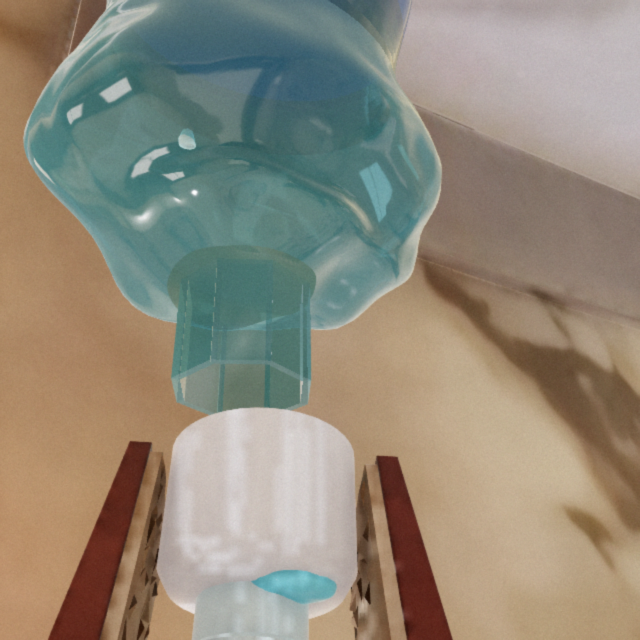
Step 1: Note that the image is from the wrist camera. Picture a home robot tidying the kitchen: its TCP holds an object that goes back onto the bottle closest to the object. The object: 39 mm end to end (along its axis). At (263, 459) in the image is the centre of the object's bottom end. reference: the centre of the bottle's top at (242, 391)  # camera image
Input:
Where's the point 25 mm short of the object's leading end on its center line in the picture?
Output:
(255, 606)

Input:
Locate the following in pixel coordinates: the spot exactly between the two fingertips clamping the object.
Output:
(260, 507)

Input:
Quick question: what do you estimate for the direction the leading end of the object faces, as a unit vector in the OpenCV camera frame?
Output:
[0.00, -0.75, 0.66]

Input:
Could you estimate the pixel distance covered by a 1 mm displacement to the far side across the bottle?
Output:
2.4

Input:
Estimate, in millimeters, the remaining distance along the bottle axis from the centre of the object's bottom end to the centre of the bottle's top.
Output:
11.7 mm

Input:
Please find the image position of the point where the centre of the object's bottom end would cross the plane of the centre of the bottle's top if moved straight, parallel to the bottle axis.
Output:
(265, 397)

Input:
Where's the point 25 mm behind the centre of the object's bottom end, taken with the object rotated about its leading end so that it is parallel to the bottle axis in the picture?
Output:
(260, 614)

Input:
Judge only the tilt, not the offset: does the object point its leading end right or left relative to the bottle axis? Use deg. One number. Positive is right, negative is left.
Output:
+2

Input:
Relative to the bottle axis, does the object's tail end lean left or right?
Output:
Left

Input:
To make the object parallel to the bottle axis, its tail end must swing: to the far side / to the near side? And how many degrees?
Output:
Far side, 10 degrees

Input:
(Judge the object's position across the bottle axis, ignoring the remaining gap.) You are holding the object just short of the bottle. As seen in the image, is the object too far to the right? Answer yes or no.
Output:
Yes

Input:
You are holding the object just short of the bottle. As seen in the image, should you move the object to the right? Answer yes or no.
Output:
No

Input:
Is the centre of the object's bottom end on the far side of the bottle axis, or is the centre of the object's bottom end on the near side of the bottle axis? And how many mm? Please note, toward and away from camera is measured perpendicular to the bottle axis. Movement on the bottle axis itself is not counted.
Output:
Far side, 2.0 mm

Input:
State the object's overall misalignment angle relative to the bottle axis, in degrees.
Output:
10 degrees
